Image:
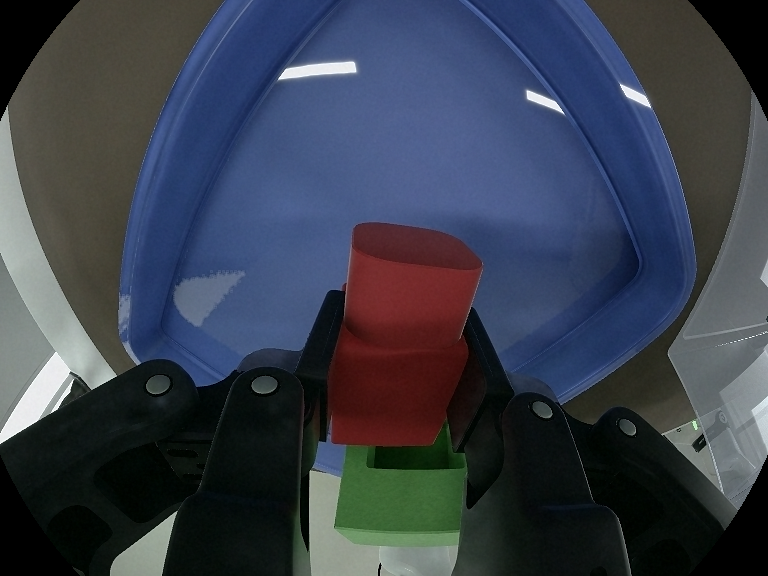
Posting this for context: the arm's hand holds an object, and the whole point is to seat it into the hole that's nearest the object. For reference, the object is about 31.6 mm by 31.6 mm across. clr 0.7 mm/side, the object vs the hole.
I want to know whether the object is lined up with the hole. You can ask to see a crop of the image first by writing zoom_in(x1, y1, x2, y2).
zoom_in(160, 190, 540, 570)
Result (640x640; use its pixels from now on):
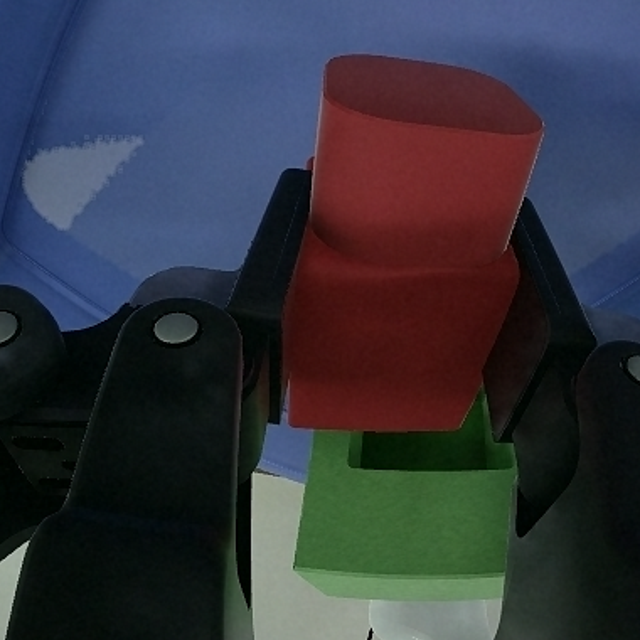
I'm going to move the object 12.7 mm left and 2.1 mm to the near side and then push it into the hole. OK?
No. That move goes the wrong way. Swing the object's rear end 9.5° left and 7.9° to the near side, pivoting on its leading end. Roll it 7.5° clockwise, as seen from its rear end. Shift the object 12.7 mm right and 2.1 mm to the near side. Then push it straight in.
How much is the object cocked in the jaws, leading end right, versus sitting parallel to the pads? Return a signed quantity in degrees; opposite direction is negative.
-0.8
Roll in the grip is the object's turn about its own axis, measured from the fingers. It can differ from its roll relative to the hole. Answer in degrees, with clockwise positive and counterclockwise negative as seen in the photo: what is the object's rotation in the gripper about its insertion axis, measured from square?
-7.6°
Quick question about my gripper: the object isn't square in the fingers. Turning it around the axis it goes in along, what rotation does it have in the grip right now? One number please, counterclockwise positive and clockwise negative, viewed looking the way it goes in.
7.6°
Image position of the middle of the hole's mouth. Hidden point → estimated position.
(431, 400)
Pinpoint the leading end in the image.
(370, 365)
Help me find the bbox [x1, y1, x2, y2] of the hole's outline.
[346, 337, 515, 468]
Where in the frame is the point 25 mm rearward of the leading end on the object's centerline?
(391, 271)
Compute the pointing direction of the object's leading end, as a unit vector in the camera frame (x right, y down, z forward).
[-0.15, 0.88, 0.45]
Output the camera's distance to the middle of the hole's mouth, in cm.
10.7 cm
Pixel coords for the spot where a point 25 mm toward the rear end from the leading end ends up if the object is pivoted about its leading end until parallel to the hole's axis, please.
(365, 283)
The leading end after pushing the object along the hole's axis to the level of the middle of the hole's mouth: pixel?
(372, 390)
